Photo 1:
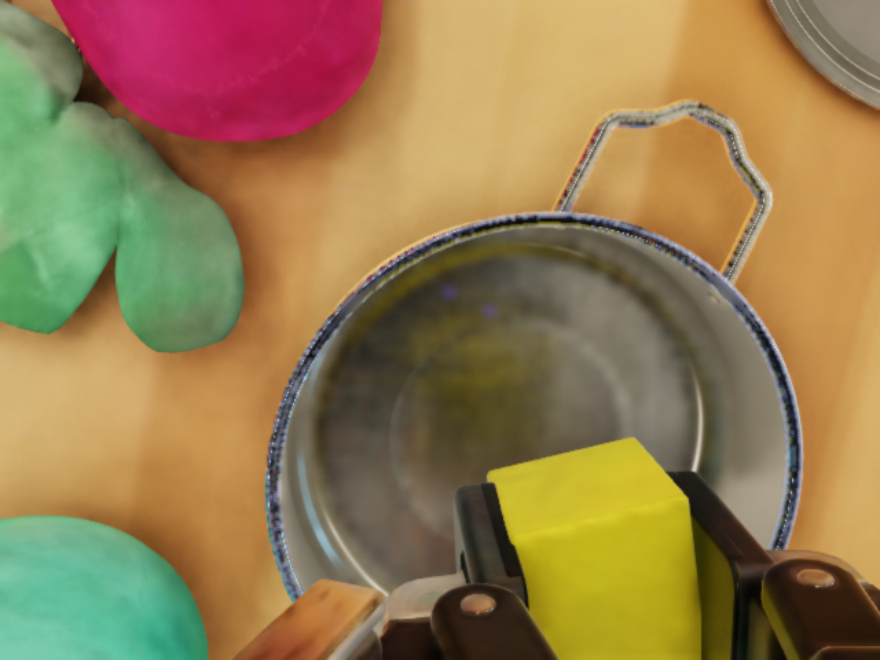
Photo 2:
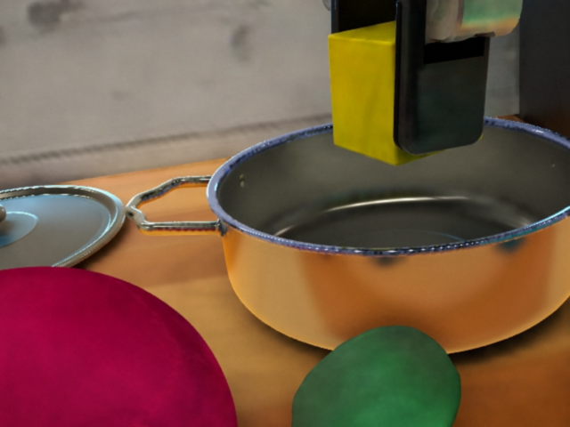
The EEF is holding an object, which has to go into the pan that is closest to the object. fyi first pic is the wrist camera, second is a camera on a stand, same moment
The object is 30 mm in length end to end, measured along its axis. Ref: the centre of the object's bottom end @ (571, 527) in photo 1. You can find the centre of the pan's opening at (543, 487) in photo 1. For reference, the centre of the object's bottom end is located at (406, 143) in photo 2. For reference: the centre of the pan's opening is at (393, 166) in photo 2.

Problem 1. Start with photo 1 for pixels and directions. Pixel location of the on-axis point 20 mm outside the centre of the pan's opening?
(571, 531)
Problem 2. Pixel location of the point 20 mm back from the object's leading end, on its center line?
(605, 575)
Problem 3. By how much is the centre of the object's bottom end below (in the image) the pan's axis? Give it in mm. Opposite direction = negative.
6
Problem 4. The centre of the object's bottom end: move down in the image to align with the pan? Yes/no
No
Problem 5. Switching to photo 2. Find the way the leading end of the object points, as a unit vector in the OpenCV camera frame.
[0.12, 0.92, 0.38]
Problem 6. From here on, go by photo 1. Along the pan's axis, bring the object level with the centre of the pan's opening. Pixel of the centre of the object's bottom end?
(566, 518)
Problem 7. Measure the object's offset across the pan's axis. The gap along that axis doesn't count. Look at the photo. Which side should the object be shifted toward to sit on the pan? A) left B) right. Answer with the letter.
A
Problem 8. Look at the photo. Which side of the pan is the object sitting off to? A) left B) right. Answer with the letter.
B
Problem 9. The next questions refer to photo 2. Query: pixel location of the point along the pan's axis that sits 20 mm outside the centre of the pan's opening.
(390, 90)
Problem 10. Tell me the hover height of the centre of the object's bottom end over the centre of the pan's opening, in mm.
4
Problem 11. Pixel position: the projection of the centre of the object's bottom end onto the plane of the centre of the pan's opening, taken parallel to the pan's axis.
(406, 157)
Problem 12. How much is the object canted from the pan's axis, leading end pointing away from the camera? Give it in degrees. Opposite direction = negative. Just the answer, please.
-0.1
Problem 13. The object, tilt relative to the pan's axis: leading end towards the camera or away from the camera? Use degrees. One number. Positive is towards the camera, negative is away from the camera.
0.1
